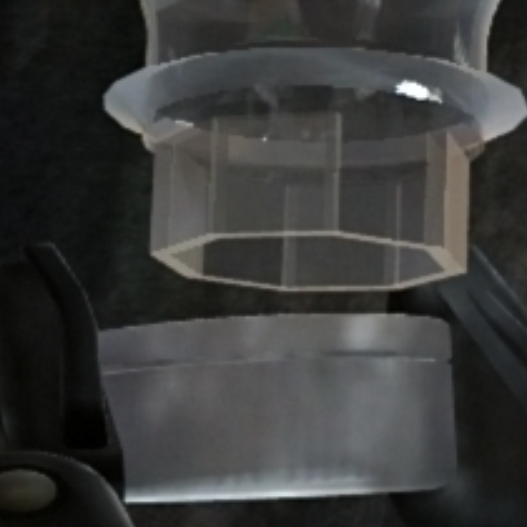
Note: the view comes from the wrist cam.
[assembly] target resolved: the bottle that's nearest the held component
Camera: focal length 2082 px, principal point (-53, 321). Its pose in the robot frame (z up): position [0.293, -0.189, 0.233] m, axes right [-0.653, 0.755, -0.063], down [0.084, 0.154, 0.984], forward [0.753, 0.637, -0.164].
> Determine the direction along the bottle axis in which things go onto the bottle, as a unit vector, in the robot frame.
[0.00, 0.00, -1.00]
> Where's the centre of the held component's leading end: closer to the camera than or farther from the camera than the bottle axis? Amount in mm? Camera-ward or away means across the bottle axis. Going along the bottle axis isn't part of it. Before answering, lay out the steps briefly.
Leading end at (255, 334), bottle at (308, 263)
Gap along the axis ≈ 4.9 mm
Pushed straight on, it lands at (257, 270)
Its miss has a component of 8.2 px farther from the camera
Scale that way ≈ 2.63 px/mm
Offset = 8.2 / 2.63 = 3.1 mm
Answer: farther, 3.1 mm
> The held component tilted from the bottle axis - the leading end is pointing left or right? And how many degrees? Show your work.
Leading end at (255, 334)
10 mm back along its center line: (262, 466)
If it were straight, that would be at (250, 465)
The difference has a component of 12.0 px right
At about 13.48 px/mm, that's 12.0 / 13.48 = 0.9 mm
Its tail end leans asin(0.9 / 10) = 5° that way, so its leading end points left
Answer: left, 5 deg
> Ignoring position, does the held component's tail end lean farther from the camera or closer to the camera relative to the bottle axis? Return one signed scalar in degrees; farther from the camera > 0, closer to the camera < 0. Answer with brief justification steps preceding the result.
If it were straight, the held component would be seen about 80° from end-on
It's seen about 85° from end-on
Its tail end leans 85 - 80 = 5° farther from the camera, so its leading end points closer to the camera
Answer: +5
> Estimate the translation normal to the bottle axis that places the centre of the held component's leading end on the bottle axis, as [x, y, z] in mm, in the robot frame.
[-4.9, 0.1, 0.0]
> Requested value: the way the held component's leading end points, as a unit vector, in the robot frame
[0.02, -0.12, -0.99]
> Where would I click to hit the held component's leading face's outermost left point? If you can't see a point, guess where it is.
(67, 343)
